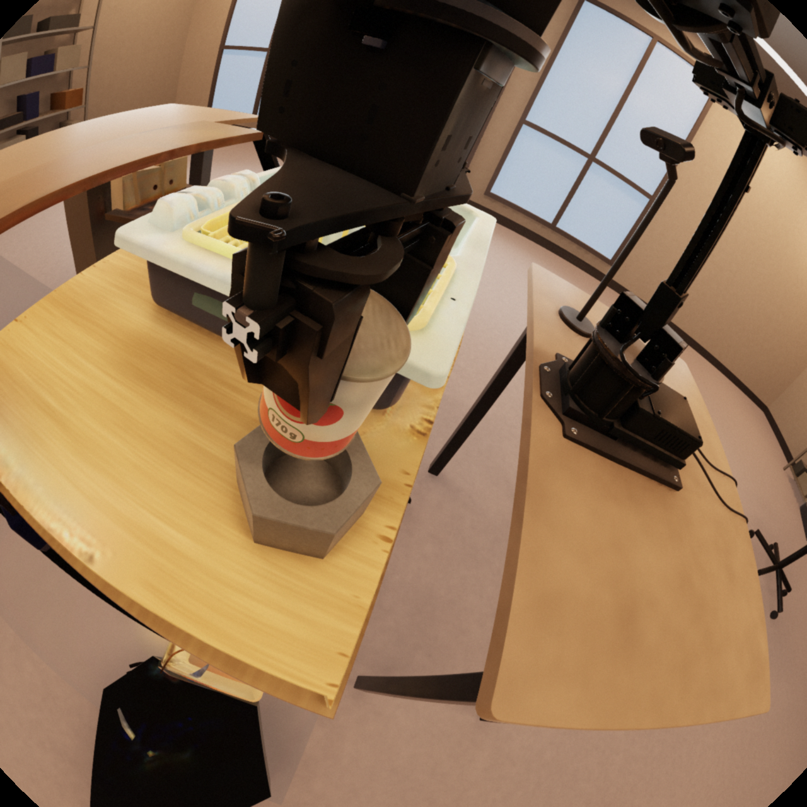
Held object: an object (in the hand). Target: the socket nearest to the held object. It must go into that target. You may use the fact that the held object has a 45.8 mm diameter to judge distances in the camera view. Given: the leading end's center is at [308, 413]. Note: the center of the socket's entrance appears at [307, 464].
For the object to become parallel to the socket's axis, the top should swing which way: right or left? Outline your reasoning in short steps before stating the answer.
Leading end at [308, 413]
10 mm back along its center line: [313, 401]
If it were straight, that would be at [311, 399]
The difference has a component of 2.4 px right
At about 2.35 px/mm, that's 2.4 / 2.35 = 1.0 mm
Its top leans asin(1.0 / 10) = 6° that way, so its leading end points left
Answer: Left
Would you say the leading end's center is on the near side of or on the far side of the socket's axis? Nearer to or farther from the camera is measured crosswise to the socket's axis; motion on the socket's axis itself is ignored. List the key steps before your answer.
Leading end at [308, 413], socket at [307, 464]
Gap along the axis ≈ 37.0 mm
Pushed straight in, it lands at [299, 457]
Its miss has a component of 4.9 px to the far side
Scale that way ≈ 1.63 px/mm
Offset = 4.9 / 1.63 = 3.0 mm
Answer: Far side
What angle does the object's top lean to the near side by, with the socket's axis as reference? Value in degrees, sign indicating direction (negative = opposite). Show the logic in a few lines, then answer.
If it were straight, the object would be seen about 39° from end-on
It's seen about 34° from end-on
Its top leans 39 - 34 = 5° to the near side, so its leading end points to the far side
Answer: +5
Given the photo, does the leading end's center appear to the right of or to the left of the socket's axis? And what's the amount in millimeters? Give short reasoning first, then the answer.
Leading end at [308, 413], socket at [307, 464]
Gap along the axis ≈ 37.0 mm
Pushed straight in, it lands at [299, 457]
Its miss has a component of 9.1 px left
Scale that way ≈ 1.92 px/mm
Offset = 9.1 / 1.92 = 4.7 mm
Answer: 4.7 mm left
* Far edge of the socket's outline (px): [315, 428]
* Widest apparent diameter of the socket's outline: 91 px
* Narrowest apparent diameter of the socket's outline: 78 px
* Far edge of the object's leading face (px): [318, 375]
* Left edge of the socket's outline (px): [263, 453]
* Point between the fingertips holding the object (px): [339, 350]
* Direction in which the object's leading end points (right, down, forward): [-0.41, 0.53, 0.74]
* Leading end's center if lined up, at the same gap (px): [317, 421]
